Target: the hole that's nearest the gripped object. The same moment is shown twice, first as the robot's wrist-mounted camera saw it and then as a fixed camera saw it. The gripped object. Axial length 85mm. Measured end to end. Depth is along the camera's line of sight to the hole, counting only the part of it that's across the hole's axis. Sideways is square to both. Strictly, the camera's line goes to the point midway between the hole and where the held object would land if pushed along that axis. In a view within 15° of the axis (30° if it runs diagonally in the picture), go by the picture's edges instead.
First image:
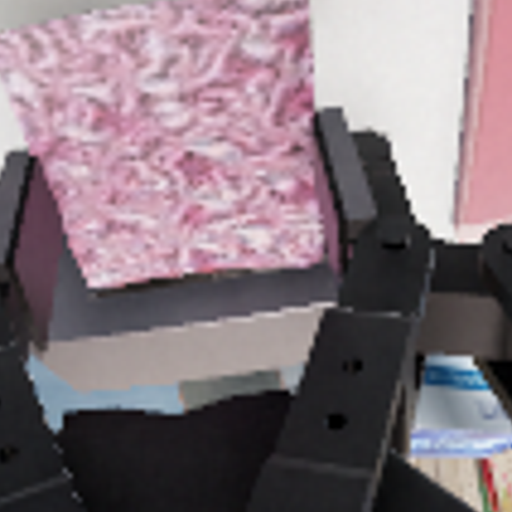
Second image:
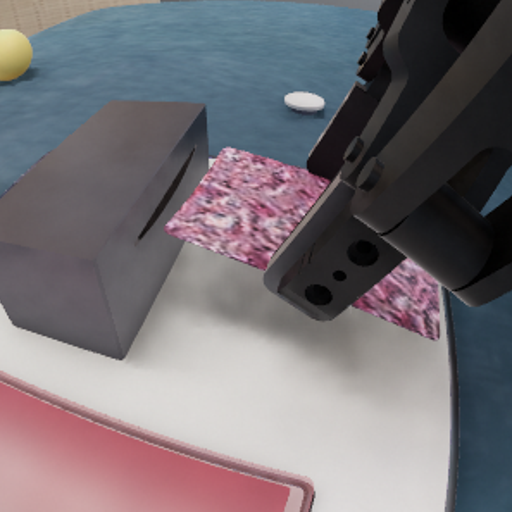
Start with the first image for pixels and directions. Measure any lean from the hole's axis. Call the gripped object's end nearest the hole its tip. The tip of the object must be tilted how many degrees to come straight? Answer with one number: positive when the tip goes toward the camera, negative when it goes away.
-5°
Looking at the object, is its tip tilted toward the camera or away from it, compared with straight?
toward
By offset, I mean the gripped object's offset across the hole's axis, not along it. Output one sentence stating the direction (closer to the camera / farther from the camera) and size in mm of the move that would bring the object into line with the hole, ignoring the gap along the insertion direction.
Move it 5.0 mm farther from the camera.
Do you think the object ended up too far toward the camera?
Yes
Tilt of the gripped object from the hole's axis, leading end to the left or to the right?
Left
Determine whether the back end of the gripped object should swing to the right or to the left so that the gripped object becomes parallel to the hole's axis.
Left
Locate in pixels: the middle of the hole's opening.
(205, 272)
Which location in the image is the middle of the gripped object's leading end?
(205, 274)
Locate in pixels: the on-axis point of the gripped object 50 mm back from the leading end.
(174, 142)
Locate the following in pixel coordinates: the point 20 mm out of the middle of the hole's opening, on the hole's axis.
(187, 240)
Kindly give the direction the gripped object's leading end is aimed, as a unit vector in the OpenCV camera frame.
[0.11, 0.71, 0.70]
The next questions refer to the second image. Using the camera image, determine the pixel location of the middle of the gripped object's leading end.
(196, 185)
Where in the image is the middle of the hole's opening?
(171, 190)
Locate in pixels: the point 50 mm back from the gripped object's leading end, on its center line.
(343, 235)
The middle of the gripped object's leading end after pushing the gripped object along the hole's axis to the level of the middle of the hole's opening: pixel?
(168, 181)
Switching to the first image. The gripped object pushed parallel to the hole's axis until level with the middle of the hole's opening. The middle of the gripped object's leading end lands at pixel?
(213, 289)
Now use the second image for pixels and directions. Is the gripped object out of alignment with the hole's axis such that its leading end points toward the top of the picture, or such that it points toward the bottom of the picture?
Up
